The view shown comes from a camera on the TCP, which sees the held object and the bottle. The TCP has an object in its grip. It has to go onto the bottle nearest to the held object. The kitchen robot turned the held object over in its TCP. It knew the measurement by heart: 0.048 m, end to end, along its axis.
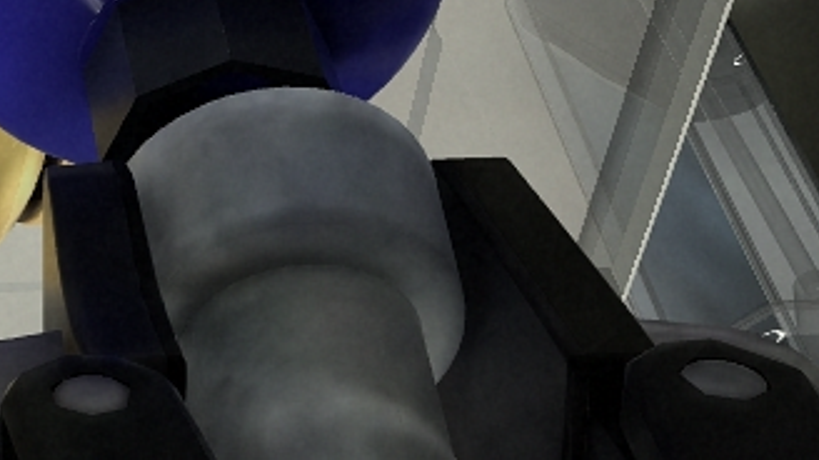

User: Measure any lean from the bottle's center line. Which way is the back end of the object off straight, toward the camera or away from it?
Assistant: Toward the camera, by 5°.
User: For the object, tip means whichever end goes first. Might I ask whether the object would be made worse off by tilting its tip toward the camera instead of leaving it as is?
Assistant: No
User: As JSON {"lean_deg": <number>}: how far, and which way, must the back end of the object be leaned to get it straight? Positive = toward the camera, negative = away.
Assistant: {"lean_deg": -5}
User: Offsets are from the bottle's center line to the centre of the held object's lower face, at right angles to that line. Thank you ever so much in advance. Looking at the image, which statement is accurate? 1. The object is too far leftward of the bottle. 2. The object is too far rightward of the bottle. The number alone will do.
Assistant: 2
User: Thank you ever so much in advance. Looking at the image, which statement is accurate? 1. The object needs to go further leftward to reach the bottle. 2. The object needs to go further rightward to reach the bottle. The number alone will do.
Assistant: 1
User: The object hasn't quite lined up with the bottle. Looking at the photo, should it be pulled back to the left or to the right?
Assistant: It should be pulled back to the left.
